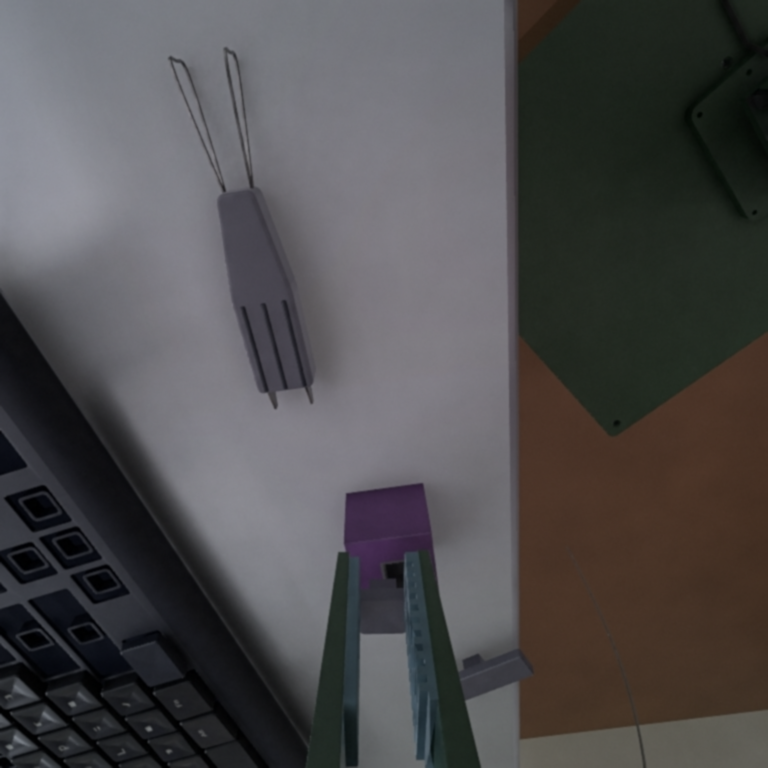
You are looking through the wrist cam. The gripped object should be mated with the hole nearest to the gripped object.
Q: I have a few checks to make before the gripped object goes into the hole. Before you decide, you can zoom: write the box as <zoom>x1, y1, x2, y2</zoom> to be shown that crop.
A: <zoom>290, 480, 450, 640</zoom>
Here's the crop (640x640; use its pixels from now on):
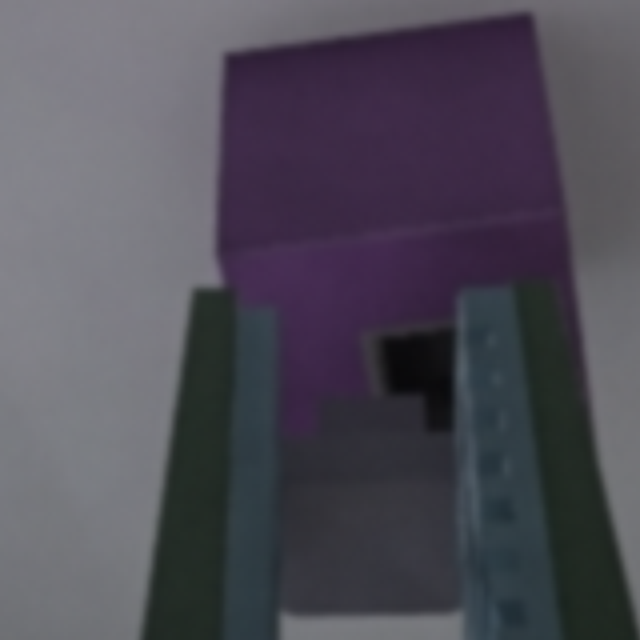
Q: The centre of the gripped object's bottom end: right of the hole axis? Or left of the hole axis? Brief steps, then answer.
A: Leading end at (369, 434), hole at (459, 383)
Gap along the axis ≈ 7.3 mm
Pushed straight in, it lands at (366, 364)
Its miss has a component of 91.2 px left
Scale that way ≈ 11.49 px/mm
Offset = 91.2 / 11.49 = 7.9 mm
=> Left
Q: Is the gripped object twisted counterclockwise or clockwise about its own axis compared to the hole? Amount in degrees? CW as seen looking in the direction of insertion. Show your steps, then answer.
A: Across its leading end, its midline runs from (316, 434) to (422, 433)
Matched to the hole, that would run from (317, 440) to (421, 427)
So it's rolled about 9° clockwise
=> 9° clockwise
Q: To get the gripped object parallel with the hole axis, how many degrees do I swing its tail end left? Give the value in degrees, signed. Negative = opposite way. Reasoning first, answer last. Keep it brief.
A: Leading end at (369, 434)
10 mm back along its center line: (373, 536)
If it were straight, that would be at (374, 538)
The difference has a component of 0.5 px left
At about 12.67 px/mm, that's 0.5 / 12.67 = 0.0 mm
Its tail end leans asin(0.0 / 10) = 0° that way
=> 0
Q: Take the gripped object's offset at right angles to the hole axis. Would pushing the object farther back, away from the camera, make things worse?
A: No
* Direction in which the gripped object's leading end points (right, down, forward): [-0.03, -0.44, 0.90]
